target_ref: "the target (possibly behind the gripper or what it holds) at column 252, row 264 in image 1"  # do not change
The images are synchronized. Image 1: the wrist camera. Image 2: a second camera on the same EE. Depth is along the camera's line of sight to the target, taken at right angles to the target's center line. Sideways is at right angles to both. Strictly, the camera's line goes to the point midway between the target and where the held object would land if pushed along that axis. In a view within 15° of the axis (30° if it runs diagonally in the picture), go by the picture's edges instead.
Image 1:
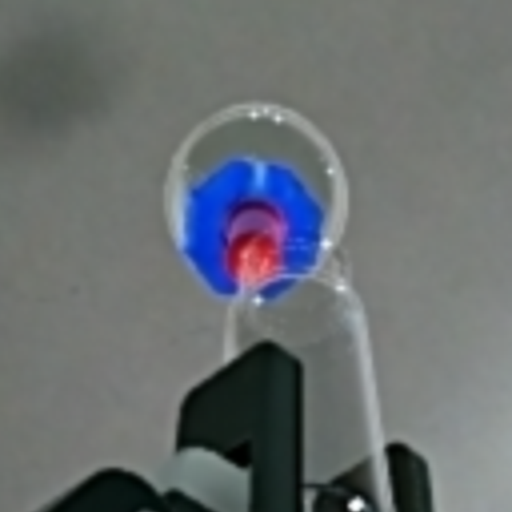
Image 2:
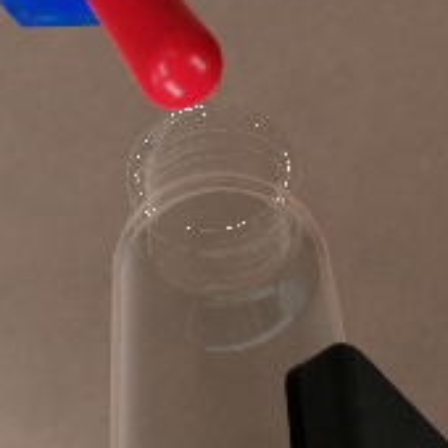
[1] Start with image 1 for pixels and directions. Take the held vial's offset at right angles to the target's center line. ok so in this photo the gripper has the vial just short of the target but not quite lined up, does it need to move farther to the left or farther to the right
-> farther to the left
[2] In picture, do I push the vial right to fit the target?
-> No
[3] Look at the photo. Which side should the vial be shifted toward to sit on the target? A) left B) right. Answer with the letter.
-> A
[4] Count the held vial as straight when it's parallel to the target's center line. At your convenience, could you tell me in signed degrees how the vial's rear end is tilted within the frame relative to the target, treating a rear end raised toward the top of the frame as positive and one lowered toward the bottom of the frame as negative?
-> -21°
